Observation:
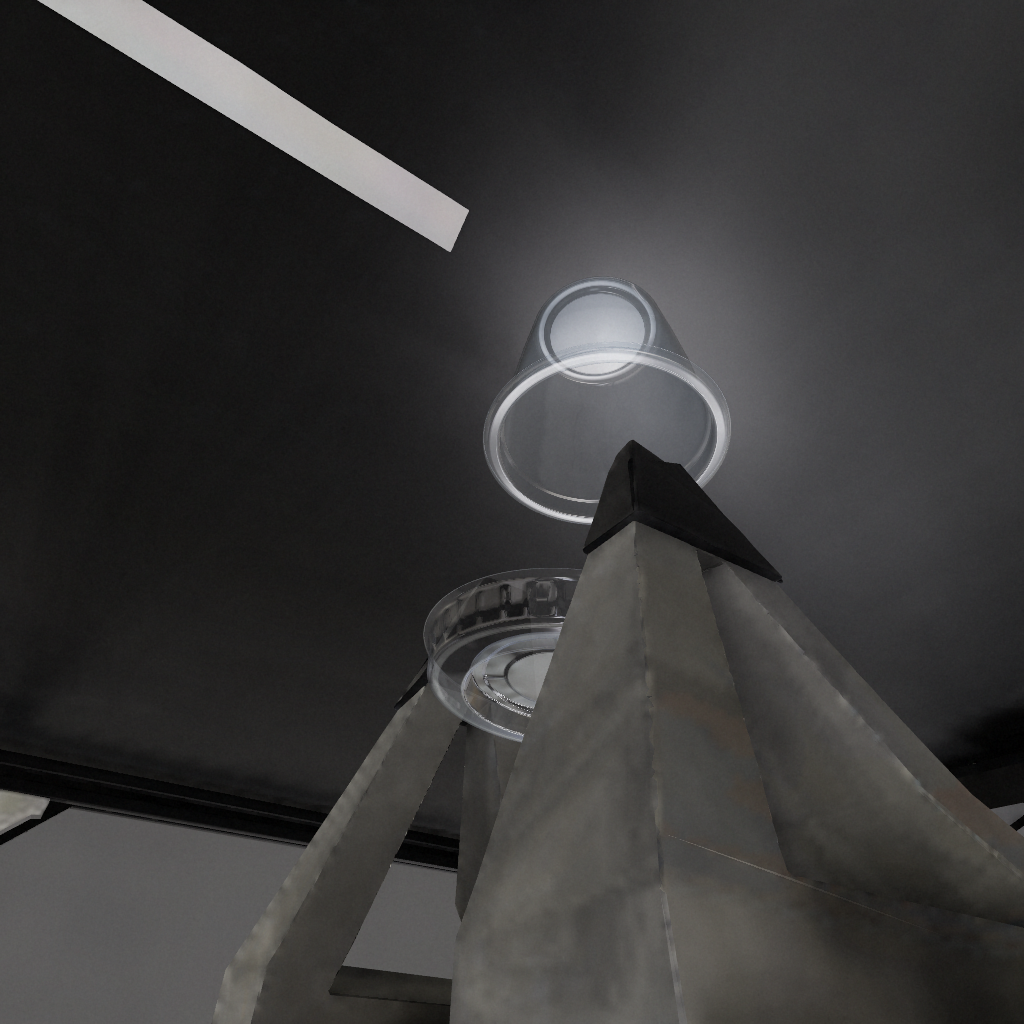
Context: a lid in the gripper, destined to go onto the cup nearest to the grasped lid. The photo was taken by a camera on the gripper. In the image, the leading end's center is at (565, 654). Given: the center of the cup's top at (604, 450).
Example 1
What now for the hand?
Tilt the lid's rear end 3.1 degrees right and 2.2 degrees away from the camera, pivoting on its leading end. Move the lid 8 mm right and 15 mm toward the camera. Then push it straight on.

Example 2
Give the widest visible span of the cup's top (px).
250 px

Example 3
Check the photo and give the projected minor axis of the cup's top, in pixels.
177 px

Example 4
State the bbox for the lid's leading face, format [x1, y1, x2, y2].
[423, 567, 714, 716]

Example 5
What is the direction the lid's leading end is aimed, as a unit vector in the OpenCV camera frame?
[0.10, -0.74, 0.66]

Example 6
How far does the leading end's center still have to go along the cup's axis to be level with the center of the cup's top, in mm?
32 mm

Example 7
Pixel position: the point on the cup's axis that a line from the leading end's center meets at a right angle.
(615, 606)

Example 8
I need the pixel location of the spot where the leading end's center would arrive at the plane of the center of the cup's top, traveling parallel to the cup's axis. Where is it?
(564, 506)
